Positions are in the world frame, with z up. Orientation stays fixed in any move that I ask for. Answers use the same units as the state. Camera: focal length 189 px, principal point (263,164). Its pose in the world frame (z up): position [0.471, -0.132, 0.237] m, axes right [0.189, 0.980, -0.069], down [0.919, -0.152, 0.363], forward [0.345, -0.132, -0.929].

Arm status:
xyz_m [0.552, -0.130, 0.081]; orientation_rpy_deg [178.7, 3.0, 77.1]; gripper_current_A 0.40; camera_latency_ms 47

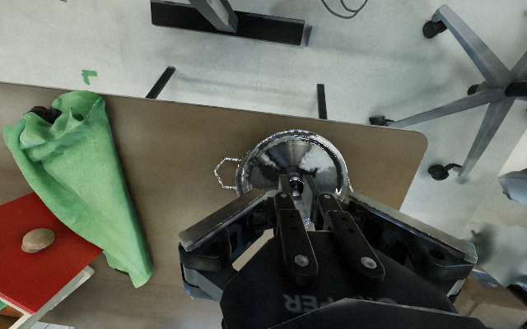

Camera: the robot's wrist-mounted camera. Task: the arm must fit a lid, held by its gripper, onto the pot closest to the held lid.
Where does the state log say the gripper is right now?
[0.552, -0.130, 0.081]
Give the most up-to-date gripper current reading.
0.40 A
